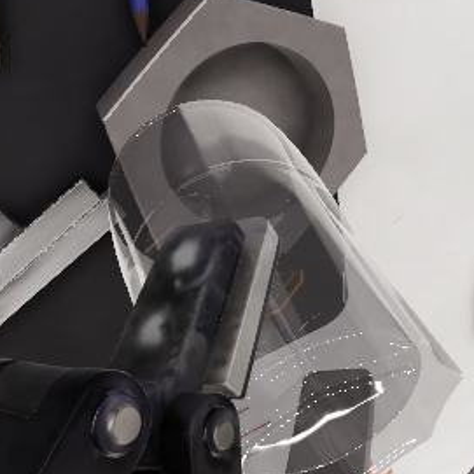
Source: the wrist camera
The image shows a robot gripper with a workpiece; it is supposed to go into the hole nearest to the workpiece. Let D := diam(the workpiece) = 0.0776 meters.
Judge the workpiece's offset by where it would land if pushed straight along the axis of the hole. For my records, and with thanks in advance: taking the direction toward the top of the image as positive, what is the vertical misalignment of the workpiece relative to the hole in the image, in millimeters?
-17 mm
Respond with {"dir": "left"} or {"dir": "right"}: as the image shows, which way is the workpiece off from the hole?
{"dir": "left"}
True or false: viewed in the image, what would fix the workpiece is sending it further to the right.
True
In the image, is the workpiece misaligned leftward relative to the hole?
Yes
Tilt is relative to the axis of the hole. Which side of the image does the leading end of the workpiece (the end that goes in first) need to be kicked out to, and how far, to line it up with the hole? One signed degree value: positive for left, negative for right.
6.7°
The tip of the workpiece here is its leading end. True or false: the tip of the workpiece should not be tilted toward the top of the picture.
True
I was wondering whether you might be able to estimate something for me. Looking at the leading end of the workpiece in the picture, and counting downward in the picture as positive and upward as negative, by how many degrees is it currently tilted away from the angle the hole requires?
-2.9°
